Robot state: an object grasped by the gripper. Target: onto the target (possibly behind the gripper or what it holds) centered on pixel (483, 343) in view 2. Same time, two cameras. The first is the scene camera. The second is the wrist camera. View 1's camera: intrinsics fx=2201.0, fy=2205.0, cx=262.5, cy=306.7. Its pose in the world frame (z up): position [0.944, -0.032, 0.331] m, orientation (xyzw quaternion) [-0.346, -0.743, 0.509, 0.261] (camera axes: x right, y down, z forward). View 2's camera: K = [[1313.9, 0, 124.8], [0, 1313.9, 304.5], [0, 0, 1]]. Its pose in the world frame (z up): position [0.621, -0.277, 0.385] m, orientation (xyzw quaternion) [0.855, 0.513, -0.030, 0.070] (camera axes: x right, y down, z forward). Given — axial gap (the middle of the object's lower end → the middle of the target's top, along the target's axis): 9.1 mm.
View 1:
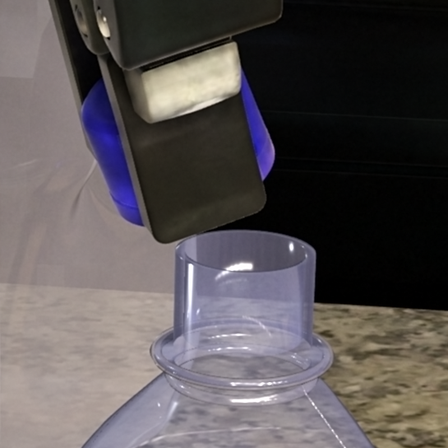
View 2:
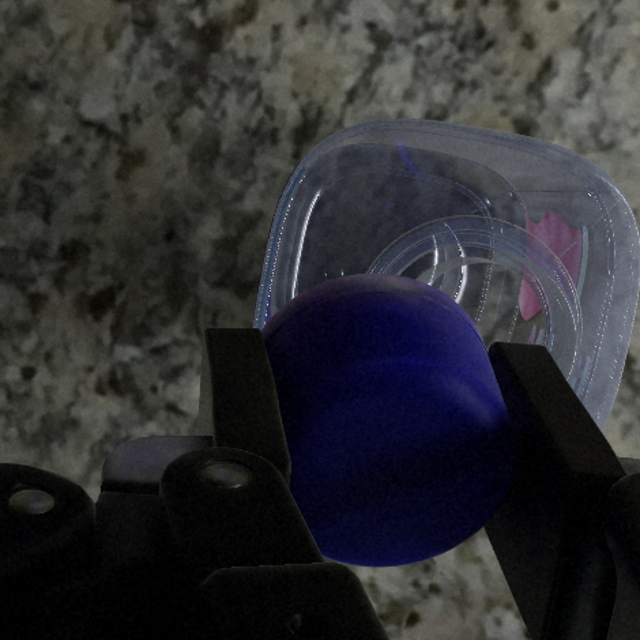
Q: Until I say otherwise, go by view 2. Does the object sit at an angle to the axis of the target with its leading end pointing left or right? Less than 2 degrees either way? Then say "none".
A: left
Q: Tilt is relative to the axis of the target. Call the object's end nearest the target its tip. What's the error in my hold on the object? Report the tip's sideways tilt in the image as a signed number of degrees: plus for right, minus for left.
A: -5°
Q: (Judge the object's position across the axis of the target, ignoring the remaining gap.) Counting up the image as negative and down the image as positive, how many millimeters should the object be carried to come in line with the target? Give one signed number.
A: -3.6 mm
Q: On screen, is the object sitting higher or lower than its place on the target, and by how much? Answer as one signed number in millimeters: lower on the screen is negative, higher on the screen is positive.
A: -3.6 mm
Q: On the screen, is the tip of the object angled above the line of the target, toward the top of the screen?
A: Yes
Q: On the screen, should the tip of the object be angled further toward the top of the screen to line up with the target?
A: No
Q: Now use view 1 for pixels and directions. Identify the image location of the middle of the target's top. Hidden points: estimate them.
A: (245, 251)
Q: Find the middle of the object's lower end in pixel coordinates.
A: (195, 178)
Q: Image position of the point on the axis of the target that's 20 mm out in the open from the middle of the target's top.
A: (249, 143)
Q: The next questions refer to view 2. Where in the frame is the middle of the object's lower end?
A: (365, 377)
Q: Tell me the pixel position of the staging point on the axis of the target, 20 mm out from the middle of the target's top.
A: (508, 362)
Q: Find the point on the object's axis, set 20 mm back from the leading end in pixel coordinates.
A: (386, 470)
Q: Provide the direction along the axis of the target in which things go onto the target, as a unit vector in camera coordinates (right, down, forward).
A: [0.12, -0.09, 0.99]
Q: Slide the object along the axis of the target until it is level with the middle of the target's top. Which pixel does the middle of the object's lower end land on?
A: (361, 367)
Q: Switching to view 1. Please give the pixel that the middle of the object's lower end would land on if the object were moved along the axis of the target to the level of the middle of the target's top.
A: (194, 225)
